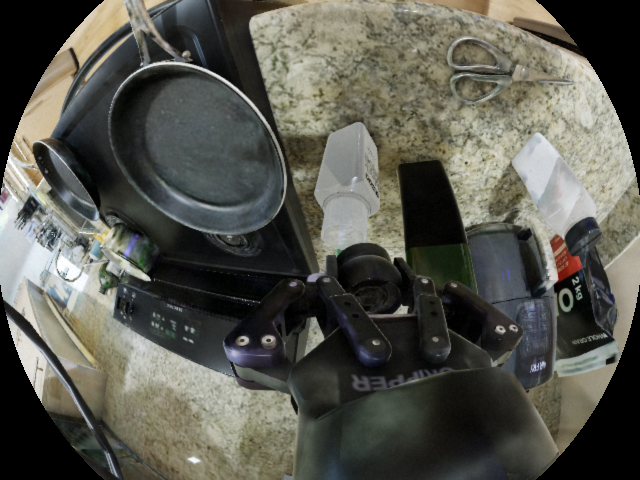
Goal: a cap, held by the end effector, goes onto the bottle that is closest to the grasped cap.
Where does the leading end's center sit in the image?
(362, 266)

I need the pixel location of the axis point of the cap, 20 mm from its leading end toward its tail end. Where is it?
(366, 284)

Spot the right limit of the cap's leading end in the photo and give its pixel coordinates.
(390, 266)

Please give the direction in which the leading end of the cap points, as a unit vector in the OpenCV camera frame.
[0.01, -0.54, 0.84]

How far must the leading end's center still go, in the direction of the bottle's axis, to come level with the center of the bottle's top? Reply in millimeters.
29.2 mm

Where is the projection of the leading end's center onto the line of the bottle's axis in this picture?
(340, 266)

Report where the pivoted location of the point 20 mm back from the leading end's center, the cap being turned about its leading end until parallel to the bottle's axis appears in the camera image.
(360, 289)

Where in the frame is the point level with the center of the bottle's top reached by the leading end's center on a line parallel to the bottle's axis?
(364, 237)

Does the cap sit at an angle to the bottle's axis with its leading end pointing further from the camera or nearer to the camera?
Further

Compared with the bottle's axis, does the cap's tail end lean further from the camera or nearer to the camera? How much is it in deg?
Nearer, 22.9°

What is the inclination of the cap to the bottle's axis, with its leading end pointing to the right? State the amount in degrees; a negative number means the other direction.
-9.1

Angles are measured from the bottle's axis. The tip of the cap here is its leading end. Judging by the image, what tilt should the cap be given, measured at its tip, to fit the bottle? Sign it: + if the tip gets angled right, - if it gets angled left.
9.1°

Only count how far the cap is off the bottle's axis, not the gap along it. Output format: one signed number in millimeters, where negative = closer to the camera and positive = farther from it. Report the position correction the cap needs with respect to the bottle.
3.5

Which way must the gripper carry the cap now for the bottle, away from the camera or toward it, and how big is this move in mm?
Away from the camera, 3.5 mm.
